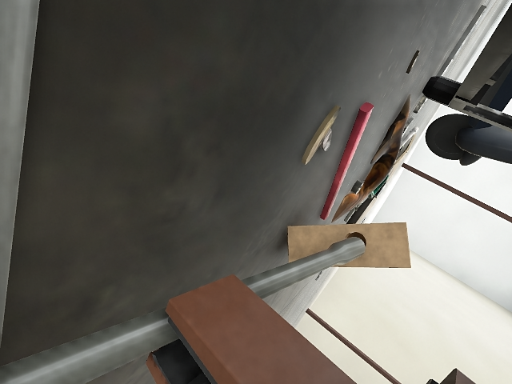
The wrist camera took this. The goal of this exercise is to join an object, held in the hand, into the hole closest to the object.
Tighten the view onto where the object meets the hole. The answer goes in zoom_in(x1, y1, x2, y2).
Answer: zoom_in(300, 210, 400, 310)
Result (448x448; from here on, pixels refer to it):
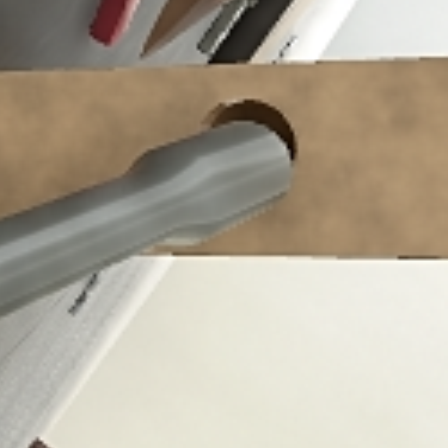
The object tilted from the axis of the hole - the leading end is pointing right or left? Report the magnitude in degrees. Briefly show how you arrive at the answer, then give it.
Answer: Leading end at (247, 165)
50 mm back along its center line: (99, 226)
If it were straight, that would be at (236, 179)
The difference has a component of 141.0 px left
At about 8.23 px/mm, that's 141.0 / 8.23 = 17.1 mm
Its tail end leans asin(17.1 / 50) = 20° that way, so its leading end points right
Answer: Right, 20 degrees
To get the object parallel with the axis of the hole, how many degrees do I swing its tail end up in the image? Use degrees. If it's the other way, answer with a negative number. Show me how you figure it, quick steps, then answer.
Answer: Leading end at (247, 165)
50 mm back along its center line: (99, 226)
If it were straight, that would be at (236, 179)
The difference has a component of 51.4 px down in the image
At about 8.06 px/mm, that's 51.4 / 8.06 = 6.4 mm
Its tail end leans asin(6.4 / 50) = 7° that way, so its leading end points up in the image
Answer: 7
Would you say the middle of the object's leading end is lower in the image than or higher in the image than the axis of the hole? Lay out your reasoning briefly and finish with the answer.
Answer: Leading end at (247, 165), hole at (245, 145)
Gap along the axis ≈ 23.2 mm
Pushed straight in, it lands at (250, 160)
Its miss has a component of 15.1 px down in the image
Scale that way ≈ 5.72 px/mm
Offset = 15.1 / 5.72 = 2.6 mm
Answer: Lower
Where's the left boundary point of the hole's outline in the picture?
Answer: (195, 145)
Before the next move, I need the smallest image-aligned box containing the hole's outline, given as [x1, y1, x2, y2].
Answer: [196, 98, 297, 193]
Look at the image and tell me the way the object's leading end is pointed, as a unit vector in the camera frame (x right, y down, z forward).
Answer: [0.65, -0.01, 0.76]
